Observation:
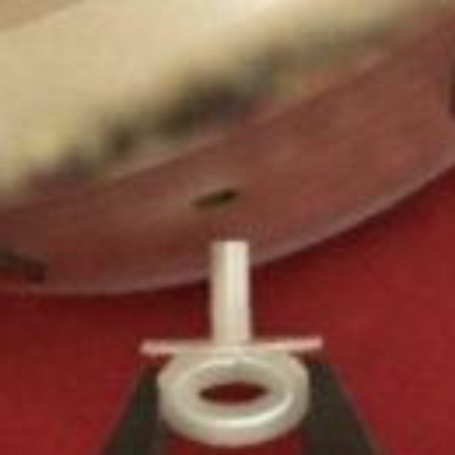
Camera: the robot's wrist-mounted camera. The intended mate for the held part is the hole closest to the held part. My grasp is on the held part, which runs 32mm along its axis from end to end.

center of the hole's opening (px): (216, 201)
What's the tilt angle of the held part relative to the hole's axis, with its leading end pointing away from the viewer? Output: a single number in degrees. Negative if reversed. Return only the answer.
-5
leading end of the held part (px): (228, 242)
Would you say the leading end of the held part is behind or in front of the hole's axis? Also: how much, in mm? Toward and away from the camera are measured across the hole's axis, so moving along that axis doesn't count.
7.7 mm behind
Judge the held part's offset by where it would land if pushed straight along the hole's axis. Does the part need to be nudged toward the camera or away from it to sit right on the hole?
Toward it
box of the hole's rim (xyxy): [196, 192, 237, 209]
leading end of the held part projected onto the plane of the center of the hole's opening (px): (218, 212)
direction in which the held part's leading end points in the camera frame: [-0.03, -0.93, 0.36]
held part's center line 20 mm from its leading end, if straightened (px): (268, 365)
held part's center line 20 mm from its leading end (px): (232, 371)
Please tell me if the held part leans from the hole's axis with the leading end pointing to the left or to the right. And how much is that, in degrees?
16 degrees right
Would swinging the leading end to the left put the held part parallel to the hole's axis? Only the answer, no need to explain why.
yes
